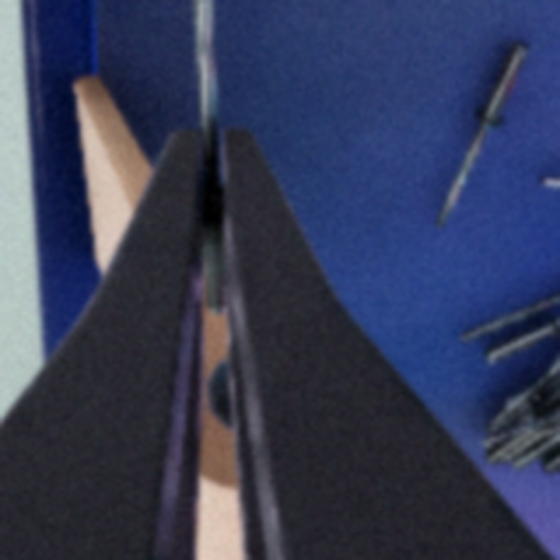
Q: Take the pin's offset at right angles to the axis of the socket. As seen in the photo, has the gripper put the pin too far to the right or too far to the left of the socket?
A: It has put it too far to the left.
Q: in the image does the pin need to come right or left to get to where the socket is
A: right
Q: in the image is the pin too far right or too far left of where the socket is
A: too far left
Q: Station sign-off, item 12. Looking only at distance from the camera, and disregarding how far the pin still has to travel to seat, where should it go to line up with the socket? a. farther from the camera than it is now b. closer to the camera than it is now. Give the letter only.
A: b
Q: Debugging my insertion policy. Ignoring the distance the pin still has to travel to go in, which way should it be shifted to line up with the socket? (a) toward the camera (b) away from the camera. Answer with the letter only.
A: a
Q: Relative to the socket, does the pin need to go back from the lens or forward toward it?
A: Forward toward the lens, 3.7 mm.
